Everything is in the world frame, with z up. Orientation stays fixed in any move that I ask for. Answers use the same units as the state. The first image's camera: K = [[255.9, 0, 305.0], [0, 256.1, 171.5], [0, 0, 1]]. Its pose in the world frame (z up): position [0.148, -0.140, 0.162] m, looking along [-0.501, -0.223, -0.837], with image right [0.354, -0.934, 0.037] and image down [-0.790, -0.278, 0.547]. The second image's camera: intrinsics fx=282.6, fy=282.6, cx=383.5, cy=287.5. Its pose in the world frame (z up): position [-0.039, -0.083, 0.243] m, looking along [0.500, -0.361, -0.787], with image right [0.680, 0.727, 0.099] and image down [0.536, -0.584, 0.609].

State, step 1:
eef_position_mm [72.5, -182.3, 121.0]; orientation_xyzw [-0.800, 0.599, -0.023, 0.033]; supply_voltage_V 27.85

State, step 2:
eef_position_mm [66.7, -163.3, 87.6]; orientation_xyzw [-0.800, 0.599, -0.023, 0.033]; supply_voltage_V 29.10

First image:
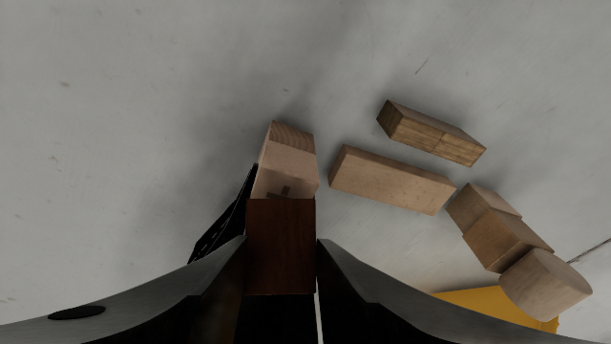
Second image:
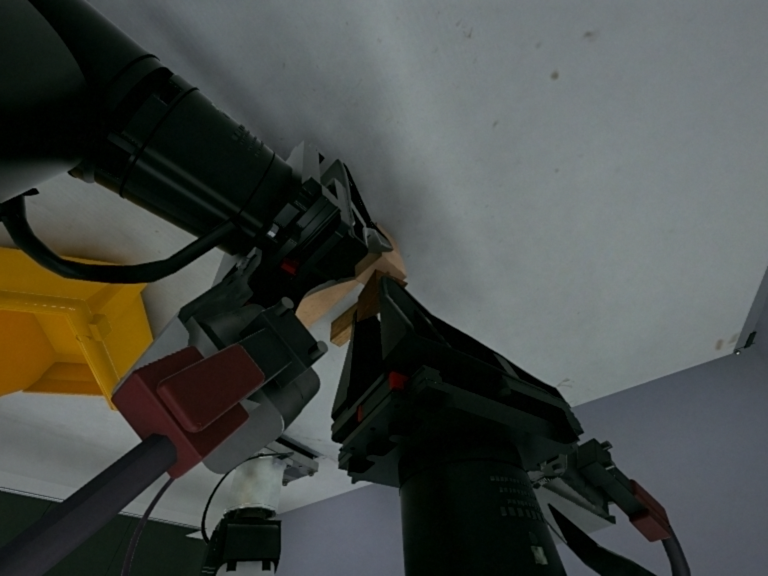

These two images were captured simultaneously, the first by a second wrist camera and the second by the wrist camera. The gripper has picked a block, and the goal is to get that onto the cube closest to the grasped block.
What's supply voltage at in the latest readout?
29.10 V
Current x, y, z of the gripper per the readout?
[66.7, -163.3, 87.6]
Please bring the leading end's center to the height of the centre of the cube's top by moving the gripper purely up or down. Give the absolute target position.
[66.7, -163.3, 72.8]
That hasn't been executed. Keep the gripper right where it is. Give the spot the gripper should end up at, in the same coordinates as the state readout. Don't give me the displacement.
[66.7, -163.3, 87.6]
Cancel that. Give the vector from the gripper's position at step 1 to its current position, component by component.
[-5.8, 19.0, -33.4]
